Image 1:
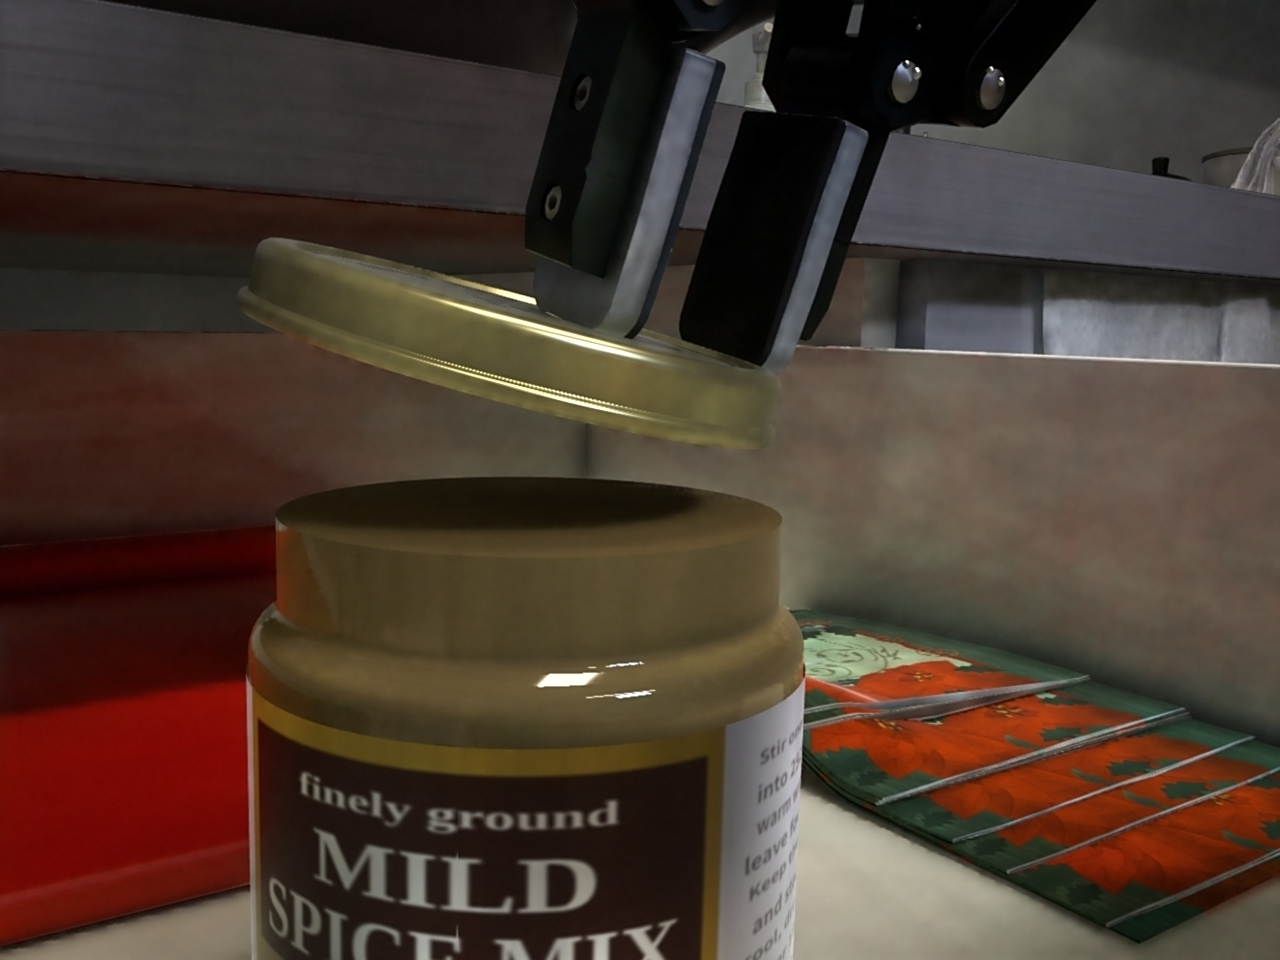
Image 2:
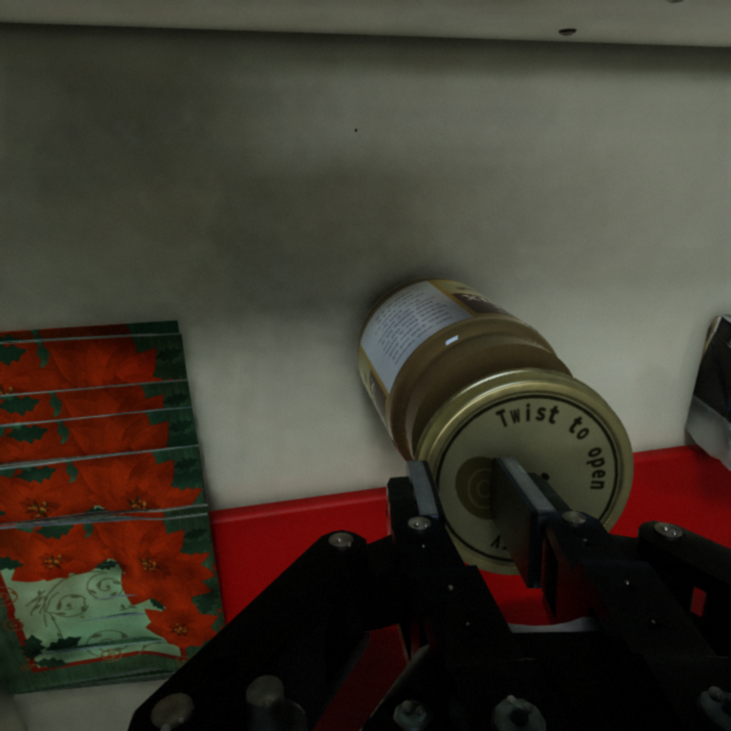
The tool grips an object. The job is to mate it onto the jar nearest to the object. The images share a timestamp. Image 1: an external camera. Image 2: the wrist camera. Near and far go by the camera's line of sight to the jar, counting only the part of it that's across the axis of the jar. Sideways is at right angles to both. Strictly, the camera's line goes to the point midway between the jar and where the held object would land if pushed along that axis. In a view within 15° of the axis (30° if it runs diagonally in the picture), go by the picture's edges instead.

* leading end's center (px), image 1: (513, 371)
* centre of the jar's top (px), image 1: (533, 508)
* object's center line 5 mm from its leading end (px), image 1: (522, 335)
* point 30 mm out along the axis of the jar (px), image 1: (536, 281)
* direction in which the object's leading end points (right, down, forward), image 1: [-0.26, 0.95, 0.16]
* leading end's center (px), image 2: (518, 470)
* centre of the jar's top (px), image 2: (497, 427)
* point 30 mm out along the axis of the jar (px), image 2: (540, 475)
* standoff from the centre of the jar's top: 18 mm
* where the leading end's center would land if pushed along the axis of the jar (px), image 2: (495, 442)
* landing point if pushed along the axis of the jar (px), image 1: (511, 502)
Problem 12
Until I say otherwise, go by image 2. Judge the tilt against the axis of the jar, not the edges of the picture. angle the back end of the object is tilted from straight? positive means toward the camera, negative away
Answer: +14°
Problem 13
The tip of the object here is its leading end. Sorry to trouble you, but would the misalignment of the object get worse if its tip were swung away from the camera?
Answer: Yes
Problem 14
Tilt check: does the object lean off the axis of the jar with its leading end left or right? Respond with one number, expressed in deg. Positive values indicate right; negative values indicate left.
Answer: 2
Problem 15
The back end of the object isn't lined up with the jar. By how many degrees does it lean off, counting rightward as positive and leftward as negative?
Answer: -2°
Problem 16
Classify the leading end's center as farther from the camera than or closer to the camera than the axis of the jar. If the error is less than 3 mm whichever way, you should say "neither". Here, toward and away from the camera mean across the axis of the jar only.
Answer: farther
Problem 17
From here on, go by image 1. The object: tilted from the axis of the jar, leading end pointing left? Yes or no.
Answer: yes
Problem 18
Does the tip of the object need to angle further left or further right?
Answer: Further right
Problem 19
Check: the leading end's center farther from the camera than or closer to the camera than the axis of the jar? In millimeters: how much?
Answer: 6 mm farther
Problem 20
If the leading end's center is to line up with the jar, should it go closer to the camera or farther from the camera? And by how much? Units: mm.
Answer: 6 mm closer
